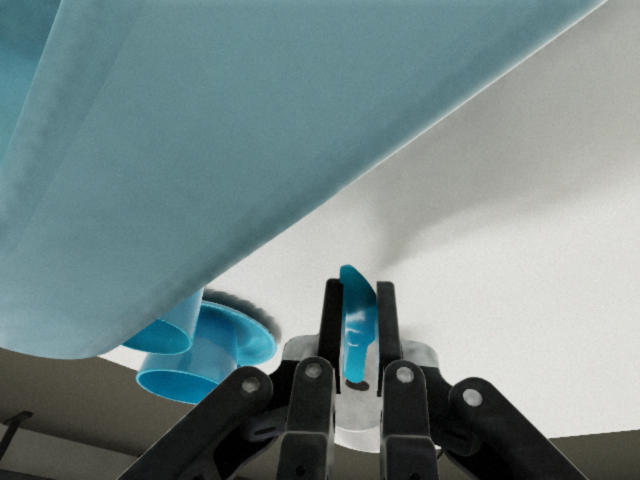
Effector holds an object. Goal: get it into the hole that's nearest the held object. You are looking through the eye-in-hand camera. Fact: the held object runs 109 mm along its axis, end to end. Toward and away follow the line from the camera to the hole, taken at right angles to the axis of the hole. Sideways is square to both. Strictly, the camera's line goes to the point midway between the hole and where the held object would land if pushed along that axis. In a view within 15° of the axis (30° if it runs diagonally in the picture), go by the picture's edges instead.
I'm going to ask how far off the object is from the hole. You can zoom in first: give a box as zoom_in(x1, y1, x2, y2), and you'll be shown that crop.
zoom_in(310, 320, 410, 420)
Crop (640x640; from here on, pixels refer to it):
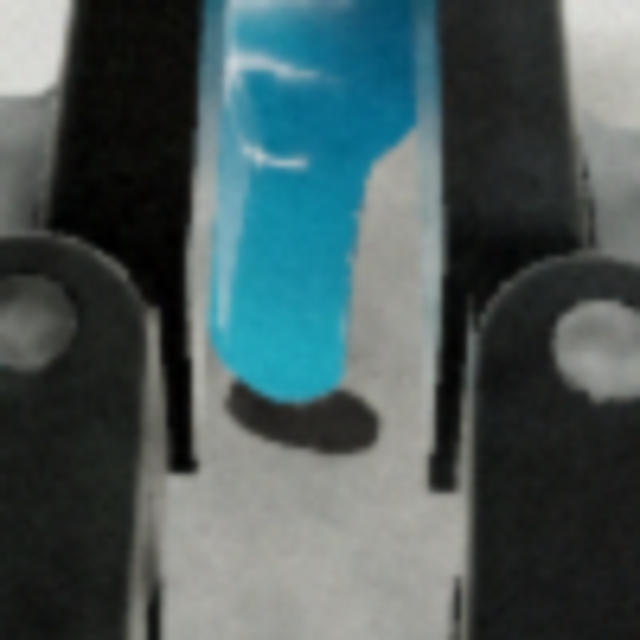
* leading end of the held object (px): (275,387)
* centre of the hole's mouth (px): (302,413)
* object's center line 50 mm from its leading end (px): (290,137)
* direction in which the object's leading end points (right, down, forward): [0.04, 0.63, 0.78]
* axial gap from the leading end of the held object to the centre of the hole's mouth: 15 mm
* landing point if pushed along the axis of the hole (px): (303,448)
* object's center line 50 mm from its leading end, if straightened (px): (158,130)
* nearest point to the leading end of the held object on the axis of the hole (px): (274,351)
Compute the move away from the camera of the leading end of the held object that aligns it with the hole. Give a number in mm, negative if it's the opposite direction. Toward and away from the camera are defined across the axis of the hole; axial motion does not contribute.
+3
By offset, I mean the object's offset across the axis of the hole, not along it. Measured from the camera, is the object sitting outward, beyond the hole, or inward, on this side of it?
Inward
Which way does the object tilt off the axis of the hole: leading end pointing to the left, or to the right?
left
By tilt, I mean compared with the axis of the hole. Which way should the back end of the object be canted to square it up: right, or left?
It should be canted left.
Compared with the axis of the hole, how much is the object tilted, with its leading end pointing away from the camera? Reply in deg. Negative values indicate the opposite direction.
+5
